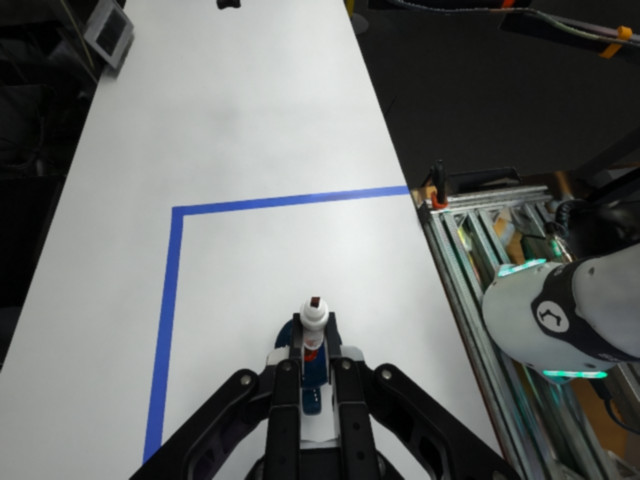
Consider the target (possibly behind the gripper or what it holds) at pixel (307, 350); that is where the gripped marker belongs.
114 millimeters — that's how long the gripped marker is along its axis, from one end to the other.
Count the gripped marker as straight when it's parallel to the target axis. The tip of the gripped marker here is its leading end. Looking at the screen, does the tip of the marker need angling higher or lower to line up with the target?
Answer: Higher

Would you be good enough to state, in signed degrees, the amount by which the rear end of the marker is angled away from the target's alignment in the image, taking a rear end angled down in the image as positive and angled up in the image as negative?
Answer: -8°

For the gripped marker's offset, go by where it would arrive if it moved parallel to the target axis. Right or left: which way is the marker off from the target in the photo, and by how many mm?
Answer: Right, 4.9 mm

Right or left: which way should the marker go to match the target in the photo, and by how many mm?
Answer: Left, 4.9 mm

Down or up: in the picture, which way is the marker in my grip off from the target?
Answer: up

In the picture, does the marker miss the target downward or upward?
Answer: It misses upward in the picture.

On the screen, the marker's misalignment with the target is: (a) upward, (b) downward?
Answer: (a) upward
